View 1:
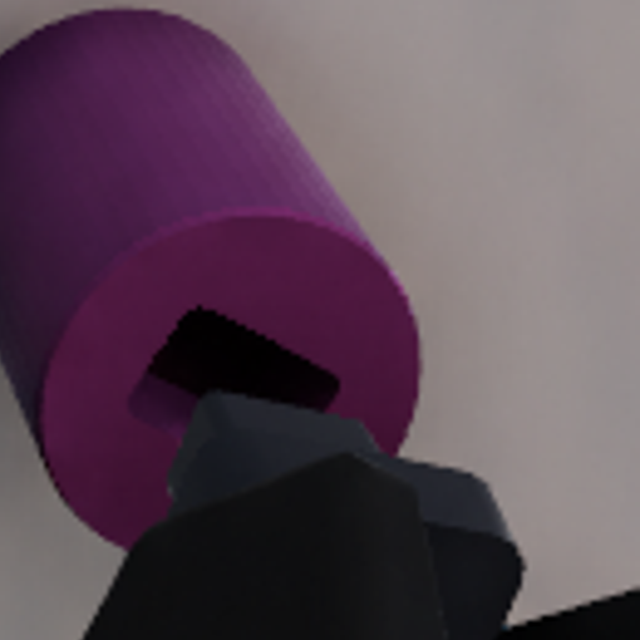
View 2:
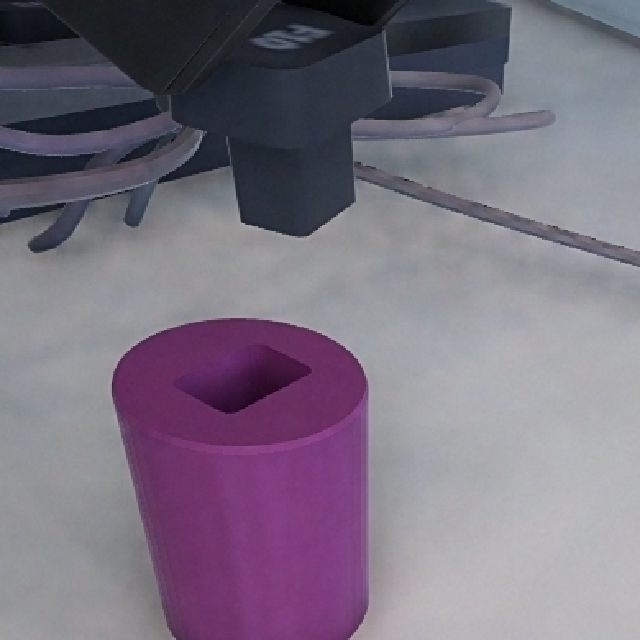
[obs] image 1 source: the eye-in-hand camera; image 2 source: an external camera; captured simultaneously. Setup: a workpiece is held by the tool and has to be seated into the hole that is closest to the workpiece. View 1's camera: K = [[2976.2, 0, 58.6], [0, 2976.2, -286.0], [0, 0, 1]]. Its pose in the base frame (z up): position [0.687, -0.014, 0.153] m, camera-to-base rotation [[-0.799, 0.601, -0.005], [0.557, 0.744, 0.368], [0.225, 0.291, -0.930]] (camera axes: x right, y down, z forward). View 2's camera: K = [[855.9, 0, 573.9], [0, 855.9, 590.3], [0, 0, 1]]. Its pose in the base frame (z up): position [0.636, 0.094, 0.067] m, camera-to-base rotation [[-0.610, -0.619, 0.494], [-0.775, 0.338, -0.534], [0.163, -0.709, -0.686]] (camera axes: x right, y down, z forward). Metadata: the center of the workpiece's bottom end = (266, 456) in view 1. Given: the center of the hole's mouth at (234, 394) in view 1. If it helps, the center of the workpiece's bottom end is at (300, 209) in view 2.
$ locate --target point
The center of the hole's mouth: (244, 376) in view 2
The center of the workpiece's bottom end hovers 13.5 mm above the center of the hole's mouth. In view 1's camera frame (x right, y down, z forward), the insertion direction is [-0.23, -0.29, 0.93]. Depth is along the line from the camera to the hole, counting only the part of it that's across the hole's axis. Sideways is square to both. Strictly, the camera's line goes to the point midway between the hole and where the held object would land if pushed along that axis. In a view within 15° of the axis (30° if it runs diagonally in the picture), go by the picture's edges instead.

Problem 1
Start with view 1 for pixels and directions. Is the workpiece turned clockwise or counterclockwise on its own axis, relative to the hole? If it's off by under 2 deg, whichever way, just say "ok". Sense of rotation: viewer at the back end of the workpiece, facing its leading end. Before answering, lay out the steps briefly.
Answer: Across its leading end, its midline runs from (244, 507) to (288, 405)
Matched to the hole, that would run from (232, 503) to (300, 409)
So it's rolled about 13° counterclockwise
So: counterclockwise

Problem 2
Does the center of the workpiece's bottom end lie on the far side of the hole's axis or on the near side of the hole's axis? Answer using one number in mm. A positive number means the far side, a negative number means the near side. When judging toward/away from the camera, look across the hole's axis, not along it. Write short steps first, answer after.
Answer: View 1: leading end at (266, 456), hole at (234, 394)
View 2: leading end at (300, 209), hole at (244, 376)
Let g be the gap along the axis, d the offset away from view 1's camera, and s the offset to the right in view 1
s ≈ -0.1 mm
In view 1 it looks 3.1 mm out along the axis: 0.56 g + 0.83 d = 3.1
In view 2 it looks 12.2 mm out along the axis: 0.85 g - 0.1 d - 0.51 s = 12.2
Solving: g = 13.6 mm, d = -5.5 mm
So: -5.5

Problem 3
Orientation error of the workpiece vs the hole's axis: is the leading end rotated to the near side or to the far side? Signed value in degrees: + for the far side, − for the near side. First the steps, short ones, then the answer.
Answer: If it were straight, the workpiece would be seen about 35° from end-on
It's seen about 39° from end-on
Its back end leans 39 - 35 = 4° to the far side, so its leading end points to the near side
So: -4

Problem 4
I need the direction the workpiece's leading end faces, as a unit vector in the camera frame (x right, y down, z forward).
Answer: [-0.24, -0.34, 0.91]

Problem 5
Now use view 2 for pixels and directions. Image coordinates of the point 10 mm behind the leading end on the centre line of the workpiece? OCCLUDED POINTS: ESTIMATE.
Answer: (283, 60)

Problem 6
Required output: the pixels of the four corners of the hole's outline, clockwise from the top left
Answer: (167, 383), (257, 341), (316, 370), (229, 416)

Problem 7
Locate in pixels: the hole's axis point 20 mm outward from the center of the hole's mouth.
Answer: (214, 116)

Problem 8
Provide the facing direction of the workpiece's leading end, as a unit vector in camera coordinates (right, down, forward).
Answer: [-0.11, 0.70, 0.71]

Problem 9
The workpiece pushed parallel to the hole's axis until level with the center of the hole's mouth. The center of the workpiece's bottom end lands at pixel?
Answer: (309, 367)

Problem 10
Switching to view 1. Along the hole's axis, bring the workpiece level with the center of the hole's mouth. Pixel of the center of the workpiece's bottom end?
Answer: (187, 314)
